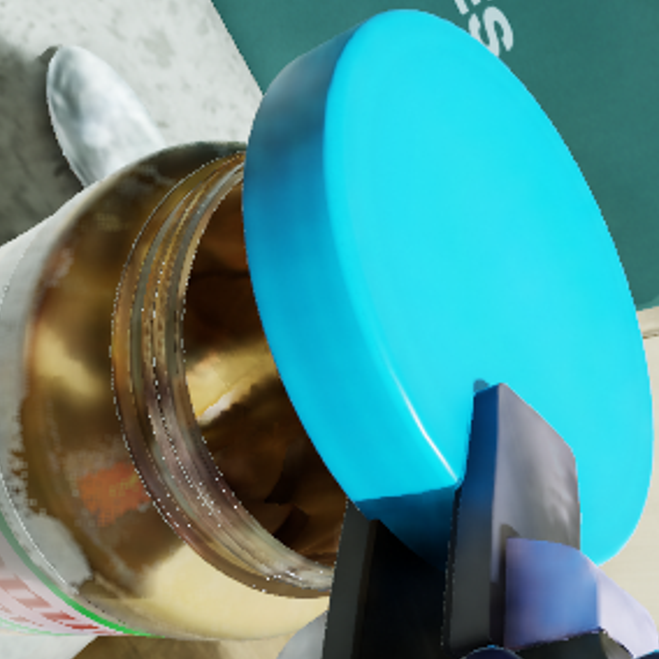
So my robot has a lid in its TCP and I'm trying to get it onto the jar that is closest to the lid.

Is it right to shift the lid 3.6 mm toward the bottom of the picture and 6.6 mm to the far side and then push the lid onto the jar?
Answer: No. Tilt the lid's back end 5° toward the bottom of the picture and 11° to the near side, pivoting on its leading end. Then make that move, and push it straight on.
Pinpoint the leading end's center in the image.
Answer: (445, 307)
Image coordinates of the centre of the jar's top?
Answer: (365, 350)
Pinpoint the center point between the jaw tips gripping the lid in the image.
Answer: (464, 448)
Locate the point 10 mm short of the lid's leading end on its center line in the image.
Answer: (494, 288)
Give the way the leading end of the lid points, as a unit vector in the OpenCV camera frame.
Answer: [-0.82, 0.32, 0.47]
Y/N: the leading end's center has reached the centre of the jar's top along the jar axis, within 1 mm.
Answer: no
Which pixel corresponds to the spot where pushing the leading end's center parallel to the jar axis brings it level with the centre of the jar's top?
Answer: (335, 339)
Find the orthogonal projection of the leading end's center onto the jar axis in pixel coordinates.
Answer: (475, 320)
